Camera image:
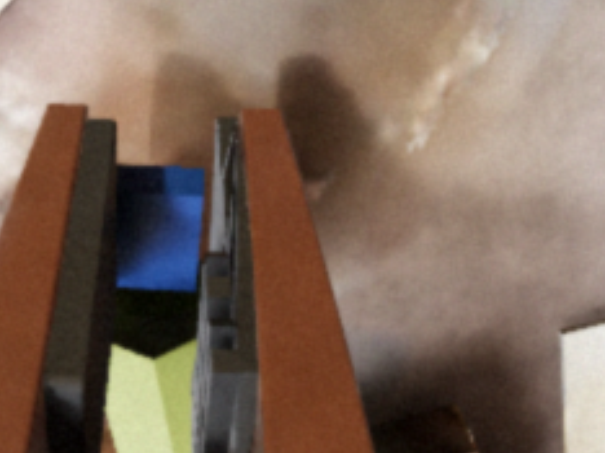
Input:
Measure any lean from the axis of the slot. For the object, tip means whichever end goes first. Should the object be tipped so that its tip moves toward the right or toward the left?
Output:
Its tip should move toward the right.
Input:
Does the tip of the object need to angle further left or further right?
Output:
Further right
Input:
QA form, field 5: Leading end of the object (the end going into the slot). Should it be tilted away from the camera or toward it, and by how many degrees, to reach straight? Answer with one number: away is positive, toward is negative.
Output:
-13°
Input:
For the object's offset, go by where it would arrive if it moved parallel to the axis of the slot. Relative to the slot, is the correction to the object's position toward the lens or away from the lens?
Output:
Toward the lens
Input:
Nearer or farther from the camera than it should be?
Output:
farther
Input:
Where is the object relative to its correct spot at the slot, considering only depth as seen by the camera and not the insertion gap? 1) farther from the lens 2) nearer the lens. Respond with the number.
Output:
1
